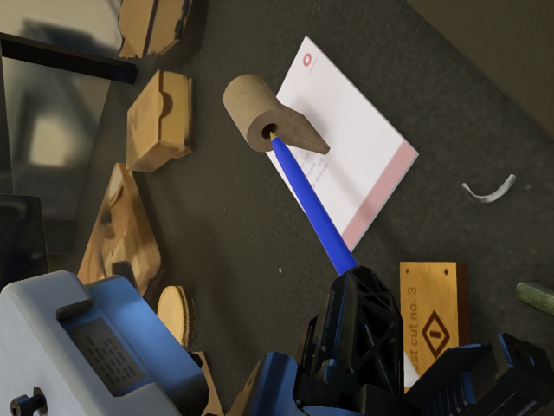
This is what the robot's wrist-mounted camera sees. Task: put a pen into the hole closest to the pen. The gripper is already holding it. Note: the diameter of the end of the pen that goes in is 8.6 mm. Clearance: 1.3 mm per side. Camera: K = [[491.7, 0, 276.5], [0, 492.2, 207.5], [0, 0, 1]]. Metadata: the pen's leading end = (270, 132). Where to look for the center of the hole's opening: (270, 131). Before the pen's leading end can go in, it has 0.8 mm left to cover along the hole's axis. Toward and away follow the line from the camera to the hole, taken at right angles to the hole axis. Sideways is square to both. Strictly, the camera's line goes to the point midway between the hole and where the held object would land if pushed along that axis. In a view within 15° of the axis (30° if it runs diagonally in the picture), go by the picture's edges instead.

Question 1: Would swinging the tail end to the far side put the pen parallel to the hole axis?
yes
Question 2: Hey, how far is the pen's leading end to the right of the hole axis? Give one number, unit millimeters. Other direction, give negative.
0
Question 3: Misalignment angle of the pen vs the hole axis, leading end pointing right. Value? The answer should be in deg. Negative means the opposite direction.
3.2
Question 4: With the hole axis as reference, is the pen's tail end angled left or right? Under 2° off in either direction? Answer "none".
left
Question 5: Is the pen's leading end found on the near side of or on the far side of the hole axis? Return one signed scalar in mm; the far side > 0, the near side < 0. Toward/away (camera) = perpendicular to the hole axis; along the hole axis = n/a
0
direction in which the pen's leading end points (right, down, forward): [-0.30, -0.63, 0.72]
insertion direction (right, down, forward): [-0.39, -0.65, 0.66]
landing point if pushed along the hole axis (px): (270, 131)
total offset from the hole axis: 0 mm
